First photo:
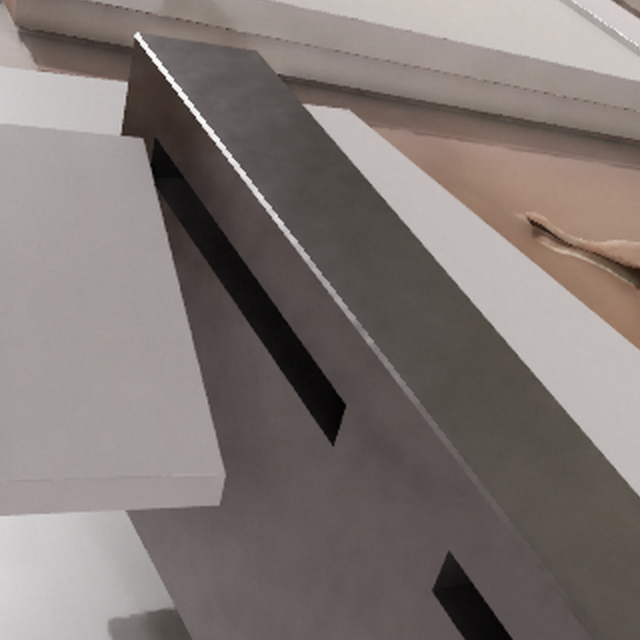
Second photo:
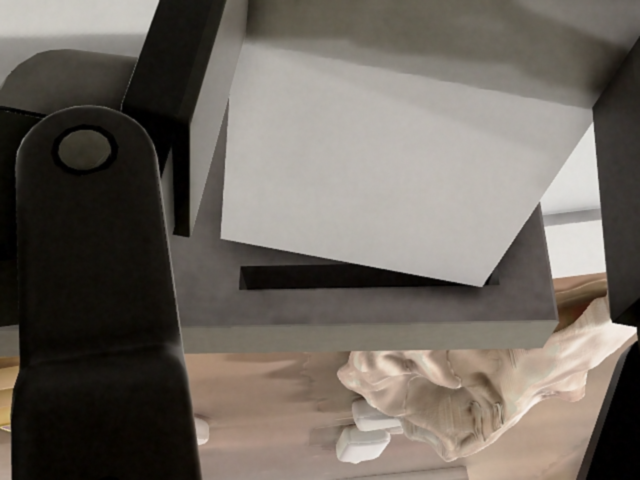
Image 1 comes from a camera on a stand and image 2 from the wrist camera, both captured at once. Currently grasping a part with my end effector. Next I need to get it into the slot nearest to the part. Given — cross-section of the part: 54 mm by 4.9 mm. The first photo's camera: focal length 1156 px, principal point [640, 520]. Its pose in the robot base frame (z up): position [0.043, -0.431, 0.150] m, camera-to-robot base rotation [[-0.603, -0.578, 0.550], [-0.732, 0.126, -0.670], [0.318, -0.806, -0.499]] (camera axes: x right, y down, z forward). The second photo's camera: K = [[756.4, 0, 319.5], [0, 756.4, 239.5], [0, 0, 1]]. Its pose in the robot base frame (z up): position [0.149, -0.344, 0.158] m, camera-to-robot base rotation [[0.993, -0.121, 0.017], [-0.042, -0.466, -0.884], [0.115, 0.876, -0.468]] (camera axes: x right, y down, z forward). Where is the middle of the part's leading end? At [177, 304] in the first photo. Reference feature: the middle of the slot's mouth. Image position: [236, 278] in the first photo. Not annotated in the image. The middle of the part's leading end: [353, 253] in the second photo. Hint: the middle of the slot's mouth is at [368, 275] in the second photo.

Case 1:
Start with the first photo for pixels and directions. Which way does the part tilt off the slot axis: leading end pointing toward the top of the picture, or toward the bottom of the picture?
down
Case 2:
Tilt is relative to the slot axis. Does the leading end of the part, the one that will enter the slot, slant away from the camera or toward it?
toward
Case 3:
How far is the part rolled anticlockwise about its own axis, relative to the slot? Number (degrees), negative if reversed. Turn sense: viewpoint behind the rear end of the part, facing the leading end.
-8
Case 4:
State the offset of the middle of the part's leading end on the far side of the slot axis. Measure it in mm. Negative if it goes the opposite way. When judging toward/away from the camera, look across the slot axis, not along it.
-1.7
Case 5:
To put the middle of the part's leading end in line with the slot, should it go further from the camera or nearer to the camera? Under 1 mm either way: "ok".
further
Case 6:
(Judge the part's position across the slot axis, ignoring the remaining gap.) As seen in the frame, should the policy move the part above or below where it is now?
Above
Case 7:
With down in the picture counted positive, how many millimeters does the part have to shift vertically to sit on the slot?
-2.9 mm
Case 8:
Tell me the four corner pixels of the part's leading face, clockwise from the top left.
[143, 138], [225, 473], [219, 505], [140, 171]
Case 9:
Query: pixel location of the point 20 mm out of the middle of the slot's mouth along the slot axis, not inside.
[50, 275]
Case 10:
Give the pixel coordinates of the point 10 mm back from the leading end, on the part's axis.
[77, 300]
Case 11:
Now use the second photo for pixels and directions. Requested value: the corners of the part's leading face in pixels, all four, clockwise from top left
[225, 219], [481, 267], [481, 287], [220, 238]
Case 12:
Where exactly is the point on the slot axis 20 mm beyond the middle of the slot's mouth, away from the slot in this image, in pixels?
[369, 230]
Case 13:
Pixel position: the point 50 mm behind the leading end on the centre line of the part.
[414, 80]
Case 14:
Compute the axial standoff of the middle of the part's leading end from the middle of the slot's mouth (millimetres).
7.6 mm
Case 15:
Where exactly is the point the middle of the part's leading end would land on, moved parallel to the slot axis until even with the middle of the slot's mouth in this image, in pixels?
[353, 269]
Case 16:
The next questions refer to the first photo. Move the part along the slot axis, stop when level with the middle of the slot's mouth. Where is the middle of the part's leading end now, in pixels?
[244, 304]
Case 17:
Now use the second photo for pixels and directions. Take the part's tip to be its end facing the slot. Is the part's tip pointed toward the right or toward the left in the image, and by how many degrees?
Toward the left, 10°
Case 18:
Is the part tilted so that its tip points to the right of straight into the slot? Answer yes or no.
no
